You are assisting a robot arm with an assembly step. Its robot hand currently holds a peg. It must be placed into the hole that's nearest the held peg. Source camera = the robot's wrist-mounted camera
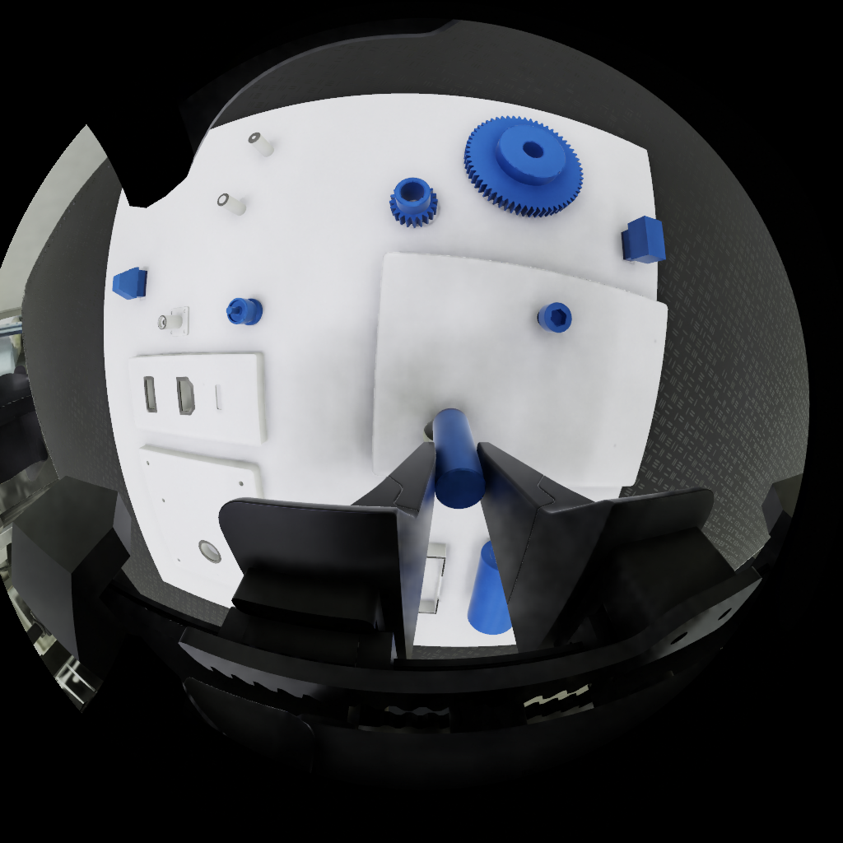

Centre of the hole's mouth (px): [441, 435]
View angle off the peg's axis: 25 deg
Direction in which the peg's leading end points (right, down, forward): [0.02, -0.41, 0.91]
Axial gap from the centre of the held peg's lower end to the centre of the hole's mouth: 4 mm
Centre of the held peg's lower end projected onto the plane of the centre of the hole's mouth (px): [449, 421]
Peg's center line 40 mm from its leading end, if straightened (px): [458, 459]

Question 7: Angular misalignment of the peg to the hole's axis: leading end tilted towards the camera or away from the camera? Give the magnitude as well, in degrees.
Towards, 8 deg

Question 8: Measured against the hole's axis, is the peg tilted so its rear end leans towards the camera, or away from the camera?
Away

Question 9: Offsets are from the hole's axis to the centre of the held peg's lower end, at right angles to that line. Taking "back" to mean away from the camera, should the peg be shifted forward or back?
back
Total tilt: 8 deg
